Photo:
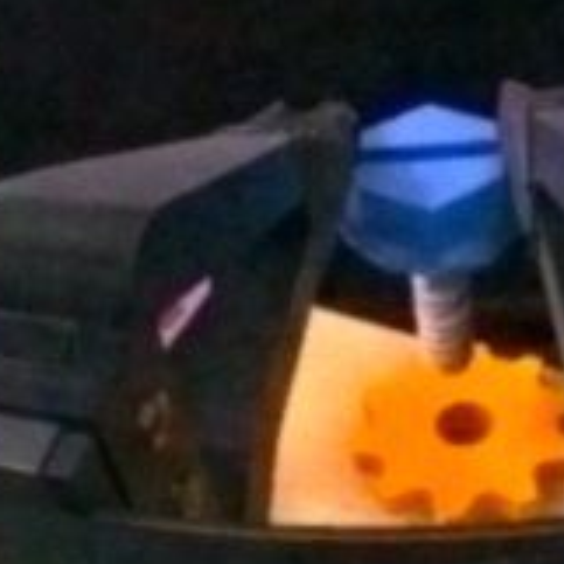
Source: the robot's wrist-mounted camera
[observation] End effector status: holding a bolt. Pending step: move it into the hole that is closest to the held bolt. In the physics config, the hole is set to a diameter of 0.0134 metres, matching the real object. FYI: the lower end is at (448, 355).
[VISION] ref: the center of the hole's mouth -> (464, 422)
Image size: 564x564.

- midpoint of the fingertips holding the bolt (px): (430, 113)
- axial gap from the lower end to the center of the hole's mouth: 25.1 mm
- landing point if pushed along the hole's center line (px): (456, 423)
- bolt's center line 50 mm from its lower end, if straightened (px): (428, 170)
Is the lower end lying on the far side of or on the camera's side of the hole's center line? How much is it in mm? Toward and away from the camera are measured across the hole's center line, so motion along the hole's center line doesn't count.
far side, 0.2 mm
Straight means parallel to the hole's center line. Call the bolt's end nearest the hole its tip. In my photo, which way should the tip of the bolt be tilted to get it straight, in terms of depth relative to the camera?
Toward the camera
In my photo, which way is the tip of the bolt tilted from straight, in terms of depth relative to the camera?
Away from the camera
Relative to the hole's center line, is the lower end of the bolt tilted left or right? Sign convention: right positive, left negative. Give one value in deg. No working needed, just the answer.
-1
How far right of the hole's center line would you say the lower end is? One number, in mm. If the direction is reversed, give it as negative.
-1.9
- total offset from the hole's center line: 1.9 mm
